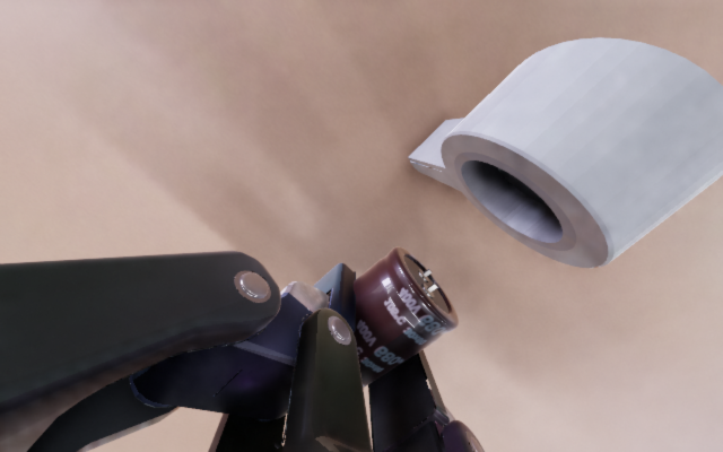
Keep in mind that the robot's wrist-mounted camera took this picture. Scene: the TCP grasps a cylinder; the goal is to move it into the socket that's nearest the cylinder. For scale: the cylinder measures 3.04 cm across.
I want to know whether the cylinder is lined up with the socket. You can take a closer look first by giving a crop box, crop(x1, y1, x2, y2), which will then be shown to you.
crop(220, 10, 610, 400)
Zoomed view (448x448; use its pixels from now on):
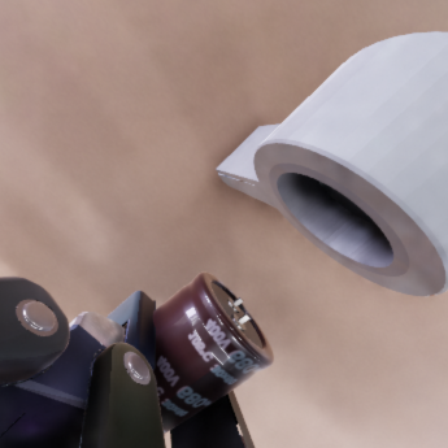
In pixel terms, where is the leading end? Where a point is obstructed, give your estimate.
[244, 306]
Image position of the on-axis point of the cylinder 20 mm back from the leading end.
[192, 346]
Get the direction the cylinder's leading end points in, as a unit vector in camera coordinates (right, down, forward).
[0.71, -0.65, -0.27]
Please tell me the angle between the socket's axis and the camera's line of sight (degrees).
71
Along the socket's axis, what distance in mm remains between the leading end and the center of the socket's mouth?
29 mm
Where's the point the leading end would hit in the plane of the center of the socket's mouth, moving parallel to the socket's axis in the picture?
[328, 234]
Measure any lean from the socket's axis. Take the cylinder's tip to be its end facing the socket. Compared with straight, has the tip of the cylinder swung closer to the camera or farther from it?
closer
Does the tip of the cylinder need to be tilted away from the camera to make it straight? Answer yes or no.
yes
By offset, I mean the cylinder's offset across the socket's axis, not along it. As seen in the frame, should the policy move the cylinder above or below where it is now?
Above
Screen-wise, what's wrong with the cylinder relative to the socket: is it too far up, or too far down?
It's too far down on the screen.
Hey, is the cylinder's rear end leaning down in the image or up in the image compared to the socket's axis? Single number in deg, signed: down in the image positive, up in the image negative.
-4
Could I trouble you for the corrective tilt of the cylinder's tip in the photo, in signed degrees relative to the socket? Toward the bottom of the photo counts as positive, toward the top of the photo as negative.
-4°
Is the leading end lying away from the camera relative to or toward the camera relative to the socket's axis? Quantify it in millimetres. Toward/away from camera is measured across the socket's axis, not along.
7 mm away
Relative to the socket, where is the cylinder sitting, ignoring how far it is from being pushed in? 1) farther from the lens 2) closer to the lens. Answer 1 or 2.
1
